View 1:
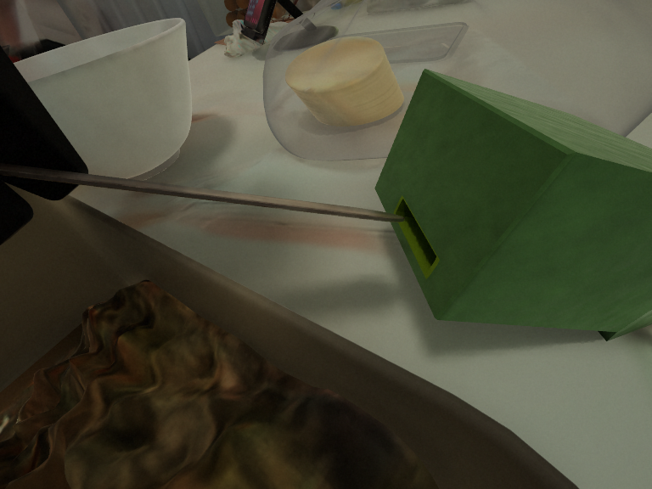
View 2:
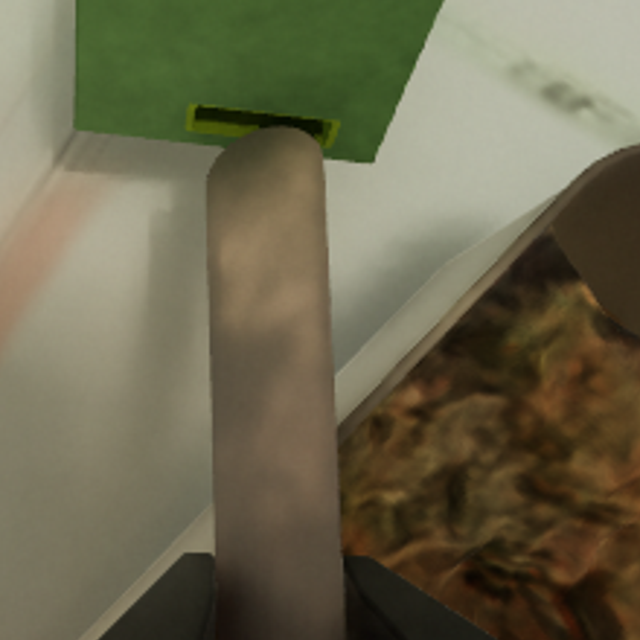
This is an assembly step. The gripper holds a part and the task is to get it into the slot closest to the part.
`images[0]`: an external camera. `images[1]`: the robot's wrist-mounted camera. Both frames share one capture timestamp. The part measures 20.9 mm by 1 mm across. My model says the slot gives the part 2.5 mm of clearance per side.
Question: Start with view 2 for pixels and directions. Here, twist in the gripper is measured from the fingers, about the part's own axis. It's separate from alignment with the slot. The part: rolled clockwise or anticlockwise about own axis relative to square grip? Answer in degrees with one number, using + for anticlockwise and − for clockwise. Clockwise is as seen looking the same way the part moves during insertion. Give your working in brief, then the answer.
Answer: Across its leading end, its midline runs from [233, 137] to [291, 122]
Square in the fingers, that would run from [232, 130] to [291, 130]
So it's rolled about 20° anticlockwise
Final answer: 20

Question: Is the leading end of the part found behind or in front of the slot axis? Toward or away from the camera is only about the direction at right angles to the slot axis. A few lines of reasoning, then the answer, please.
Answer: View 2: leading end at [261, 130], slot at [261, 126]
View 1: leading end at [399, 217], slot at [412, 232]
Let g be the gap along the axis, d the offset away from view 2's camera, and s the offset to the right in view 2
s ≈ 0.0 mm
In view 2 it looks 0.7 mm out along the axis: 0.66 g + 0.75 d = 0.7
In view 1 it looks -3.5 mm across the axis (down is positive): 0.93 d + 0.37 s = -3.5
Solving: g = 5.3 mm, d = -3.8 mm
Final answer: in front

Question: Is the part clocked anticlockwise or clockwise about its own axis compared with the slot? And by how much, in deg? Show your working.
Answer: Across its leading end, its midline runs from [233, 137] to [291, 122]
Matched to the slot, that would run from [232, 127] to [291, 133]
So it's rolled about 28° anticlockwise
Final answer: 28° anticlockwise

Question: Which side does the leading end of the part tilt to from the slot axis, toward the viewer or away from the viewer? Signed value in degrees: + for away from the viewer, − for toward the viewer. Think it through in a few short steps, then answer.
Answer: If it were straight, the part would be seen about 42° from end-on
It's seen about 44° from end-on
Its tail end leans 44 - 42 = 2° away from the viewer, so its leading end points toward the viewer
Final answer: -2
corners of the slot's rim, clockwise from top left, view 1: [402, 198], [437, 257], [425, 275], [394, 214]
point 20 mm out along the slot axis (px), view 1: [343, 222]
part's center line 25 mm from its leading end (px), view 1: [306, 205]
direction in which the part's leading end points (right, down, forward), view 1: [0.97, 0.09, 0.24]
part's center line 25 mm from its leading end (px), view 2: [265, 238]
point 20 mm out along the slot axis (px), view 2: [263, 204]
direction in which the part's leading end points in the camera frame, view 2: [0.05, -0.83, 0.55]
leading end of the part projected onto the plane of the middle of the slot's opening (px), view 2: [261, 110]
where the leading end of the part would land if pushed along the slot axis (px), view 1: [417, 220]
